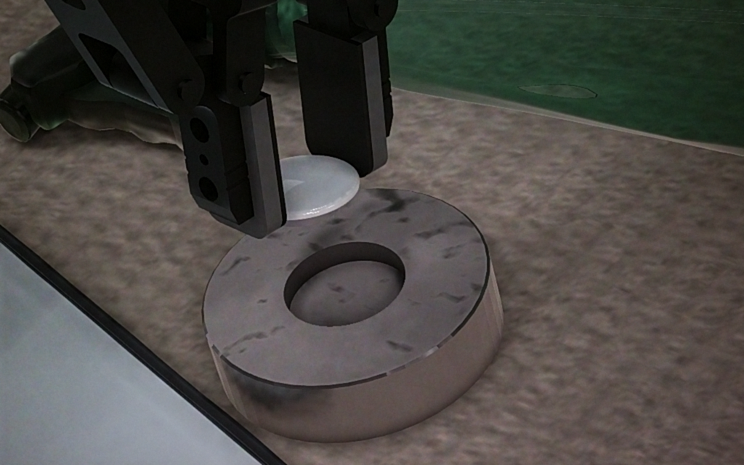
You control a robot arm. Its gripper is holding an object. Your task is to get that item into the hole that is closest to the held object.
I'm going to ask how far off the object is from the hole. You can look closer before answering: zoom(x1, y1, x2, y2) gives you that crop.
zoom(200, 140, 470, 410)
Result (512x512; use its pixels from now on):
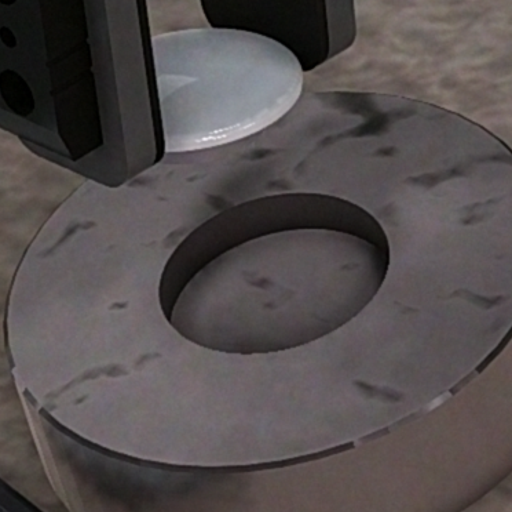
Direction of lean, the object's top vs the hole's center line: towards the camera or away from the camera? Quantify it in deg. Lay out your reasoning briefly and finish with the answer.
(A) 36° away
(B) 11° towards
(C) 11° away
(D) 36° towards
If it were straight, the object would be seen about 51° from end-on
It's seen about 62° from end-on
Its top leans 62 - 51 = 11° away from the camera, so its lower end points towards the camera
So: C
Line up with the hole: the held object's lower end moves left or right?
Right
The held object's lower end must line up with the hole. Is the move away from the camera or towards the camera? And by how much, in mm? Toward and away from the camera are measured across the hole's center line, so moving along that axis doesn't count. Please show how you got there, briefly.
Lower end at [194, 127], hole at [273, 272]
Gap along the axis ≈ 15.3 mm
Pushed straight in, it lands at [220, 215]
Its miss has a component of 69.7 px away from the camera
Scale that way ≈ 4.97 px/mm
Offset = 69.7 / 4.97 = 14.0 mm
So: Towards, 14.0 mm
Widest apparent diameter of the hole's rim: 237 px
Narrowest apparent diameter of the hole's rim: 153 px
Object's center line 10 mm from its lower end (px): [183, 58]
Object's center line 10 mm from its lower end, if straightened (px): [176, 68]
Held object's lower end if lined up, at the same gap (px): [248, 183]
